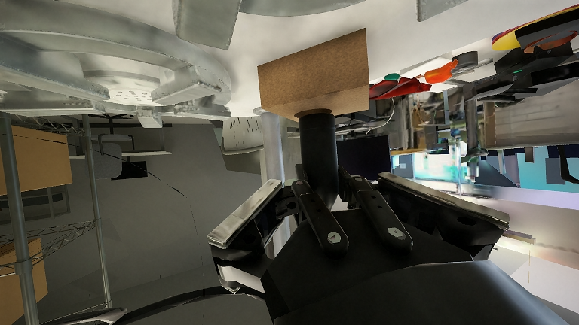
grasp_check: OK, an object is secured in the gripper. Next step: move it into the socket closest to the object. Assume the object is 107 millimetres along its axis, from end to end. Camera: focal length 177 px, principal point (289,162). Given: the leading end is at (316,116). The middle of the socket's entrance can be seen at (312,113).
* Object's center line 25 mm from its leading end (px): (318,145)
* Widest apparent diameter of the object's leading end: 36 px
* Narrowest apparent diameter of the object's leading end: 8 px
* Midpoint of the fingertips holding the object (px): (316,171)
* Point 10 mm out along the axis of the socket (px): (313,124)
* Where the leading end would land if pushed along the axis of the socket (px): (315,112)
